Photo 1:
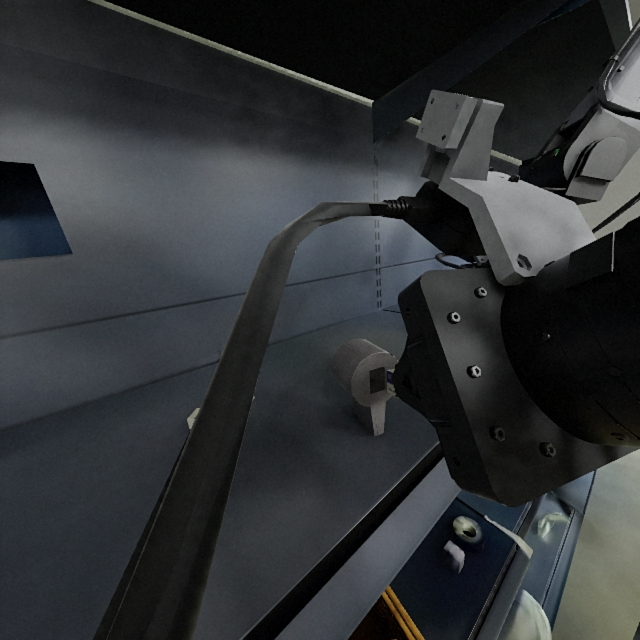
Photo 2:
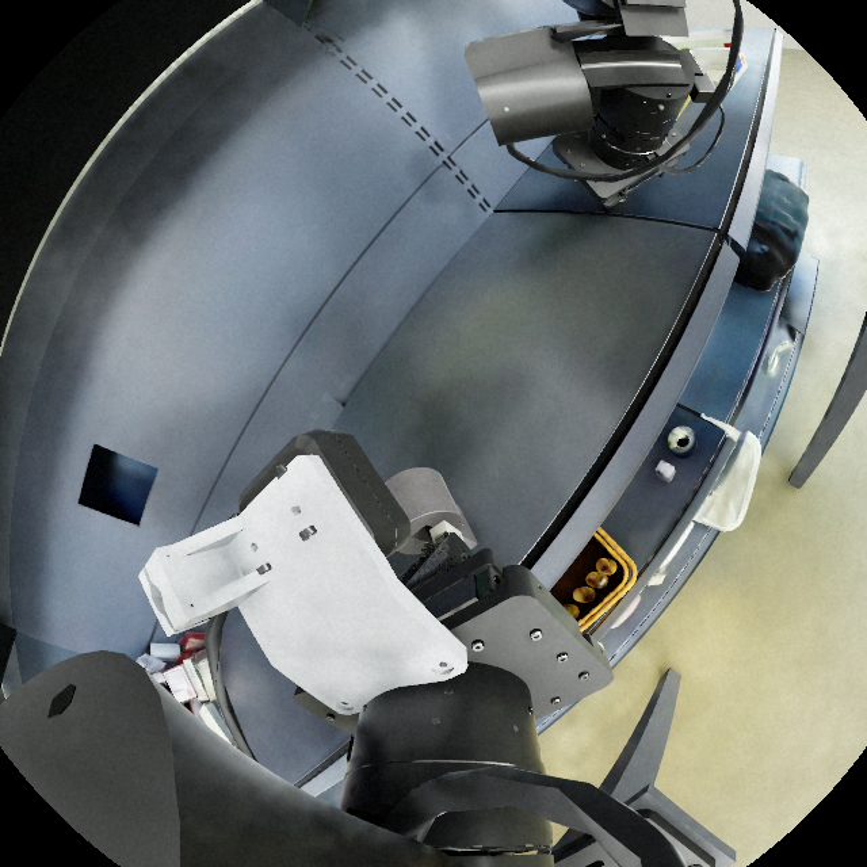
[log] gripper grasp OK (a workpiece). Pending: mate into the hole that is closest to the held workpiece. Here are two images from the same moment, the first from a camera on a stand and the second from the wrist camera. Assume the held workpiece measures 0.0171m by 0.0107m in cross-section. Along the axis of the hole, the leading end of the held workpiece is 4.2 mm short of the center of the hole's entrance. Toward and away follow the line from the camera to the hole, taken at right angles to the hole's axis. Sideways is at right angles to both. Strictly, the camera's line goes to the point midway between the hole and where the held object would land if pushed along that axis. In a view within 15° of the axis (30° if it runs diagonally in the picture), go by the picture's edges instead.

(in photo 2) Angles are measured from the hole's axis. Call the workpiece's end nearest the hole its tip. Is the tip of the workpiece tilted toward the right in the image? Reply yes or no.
yes

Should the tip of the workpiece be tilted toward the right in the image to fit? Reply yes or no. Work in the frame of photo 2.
no

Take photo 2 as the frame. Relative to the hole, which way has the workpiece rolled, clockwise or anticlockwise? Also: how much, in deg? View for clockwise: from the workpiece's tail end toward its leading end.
clockwise, 6.1°

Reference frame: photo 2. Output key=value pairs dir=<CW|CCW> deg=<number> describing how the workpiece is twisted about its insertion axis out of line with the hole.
dir=CW deg=6.1

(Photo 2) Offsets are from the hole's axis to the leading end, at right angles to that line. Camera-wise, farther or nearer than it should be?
Nearer

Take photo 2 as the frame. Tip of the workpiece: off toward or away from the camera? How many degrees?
Away, 8.2°

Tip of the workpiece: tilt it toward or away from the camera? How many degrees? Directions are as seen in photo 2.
Toward, 8.2°

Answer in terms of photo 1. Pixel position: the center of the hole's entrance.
(377, 380)

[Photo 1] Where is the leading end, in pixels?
(392, 380)

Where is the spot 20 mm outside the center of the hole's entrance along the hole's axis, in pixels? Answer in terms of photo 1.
(394, 393)

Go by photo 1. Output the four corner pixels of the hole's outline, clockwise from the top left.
(369, 370), (384, 366), (385, 389), (370, 394)

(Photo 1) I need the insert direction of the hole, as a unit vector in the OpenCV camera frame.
[-0.35, -0.22, 0.91]

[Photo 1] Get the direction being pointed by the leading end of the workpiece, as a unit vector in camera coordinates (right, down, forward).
[-0.32, -0.06, 0.95]

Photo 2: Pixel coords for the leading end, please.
(445, 530)

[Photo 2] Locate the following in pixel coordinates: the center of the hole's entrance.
(429, 534)

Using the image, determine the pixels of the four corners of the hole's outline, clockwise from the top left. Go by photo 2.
(410, 537), (426, 524), (446, 531), (431, 543)

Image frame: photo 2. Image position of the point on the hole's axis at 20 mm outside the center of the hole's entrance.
(440, 562)

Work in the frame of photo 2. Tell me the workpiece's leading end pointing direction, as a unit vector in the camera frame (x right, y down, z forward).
[-0.22, -0.57, 0.79]

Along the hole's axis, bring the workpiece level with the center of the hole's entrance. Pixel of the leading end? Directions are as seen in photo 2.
(442, 524)

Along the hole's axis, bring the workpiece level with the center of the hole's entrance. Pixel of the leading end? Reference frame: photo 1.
(389, 377)

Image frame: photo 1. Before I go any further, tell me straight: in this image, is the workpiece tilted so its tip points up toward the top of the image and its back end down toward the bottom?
No
